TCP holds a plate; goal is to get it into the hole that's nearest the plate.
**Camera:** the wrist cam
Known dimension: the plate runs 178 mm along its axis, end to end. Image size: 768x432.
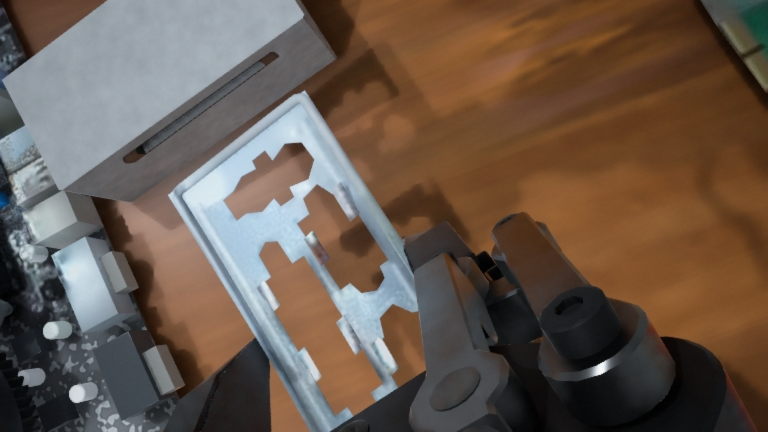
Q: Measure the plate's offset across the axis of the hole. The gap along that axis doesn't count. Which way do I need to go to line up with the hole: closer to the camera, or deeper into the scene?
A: Deeper into the scene.

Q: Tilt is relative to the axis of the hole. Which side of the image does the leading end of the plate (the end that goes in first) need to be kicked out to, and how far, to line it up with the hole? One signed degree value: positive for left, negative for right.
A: -2°

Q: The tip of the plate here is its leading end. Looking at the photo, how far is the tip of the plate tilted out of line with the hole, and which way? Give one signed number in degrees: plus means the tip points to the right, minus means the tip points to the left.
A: -2°
